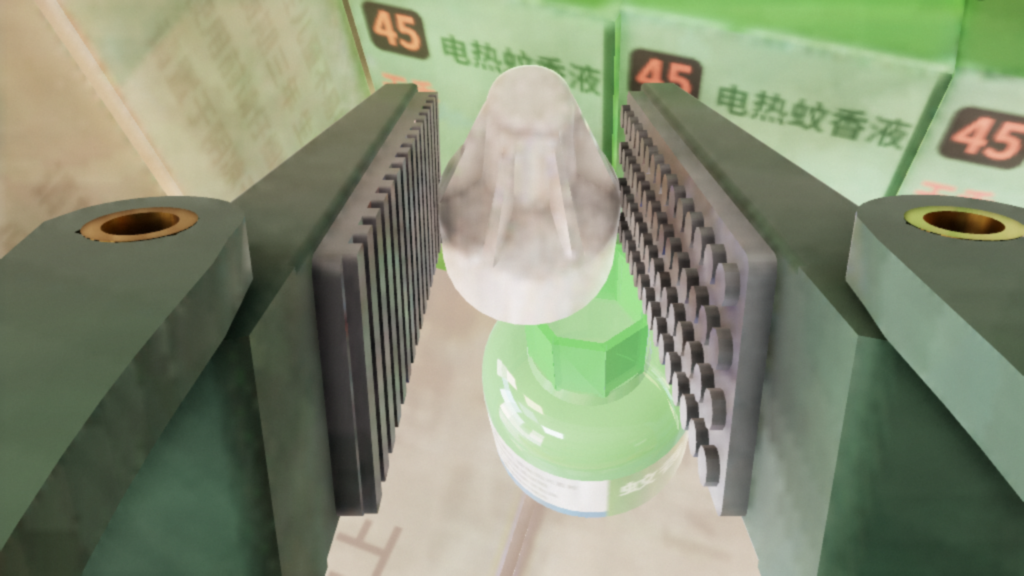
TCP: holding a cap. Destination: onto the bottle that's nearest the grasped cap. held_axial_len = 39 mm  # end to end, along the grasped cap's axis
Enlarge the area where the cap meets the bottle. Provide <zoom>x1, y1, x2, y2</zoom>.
<zoom>350, 0, 870, 520</zoom>
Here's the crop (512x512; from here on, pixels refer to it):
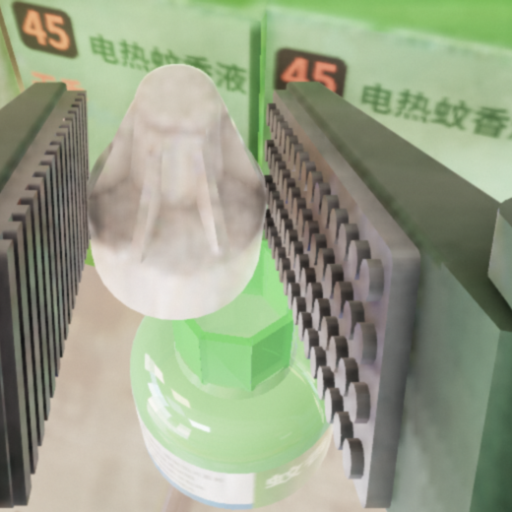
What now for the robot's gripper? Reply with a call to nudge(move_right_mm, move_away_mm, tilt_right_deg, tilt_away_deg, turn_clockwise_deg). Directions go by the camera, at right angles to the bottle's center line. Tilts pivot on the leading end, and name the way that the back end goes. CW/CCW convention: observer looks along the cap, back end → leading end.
nudge(9.1, -6.2, -4, 9, 0)
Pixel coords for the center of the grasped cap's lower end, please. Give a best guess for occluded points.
x=175, y=242
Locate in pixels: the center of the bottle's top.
x=235, y=289
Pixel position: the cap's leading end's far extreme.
x=173, y=169
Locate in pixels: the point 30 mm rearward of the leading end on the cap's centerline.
x=176, y=137
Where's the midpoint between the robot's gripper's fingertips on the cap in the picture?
x=176, y=167
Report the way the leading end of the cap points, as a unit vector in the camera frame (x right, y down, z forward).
[0.01, 0.40, 0.92]
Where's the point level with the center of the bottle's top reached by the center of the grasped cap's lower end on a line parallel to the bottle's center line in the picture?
x=177, y=260
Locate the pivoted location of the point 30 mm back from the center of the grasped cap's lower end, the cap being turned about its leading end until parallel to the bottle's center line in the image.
x=160, y=109
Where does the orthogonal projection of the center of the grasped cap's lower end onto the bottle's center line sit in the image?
x=235, y=271
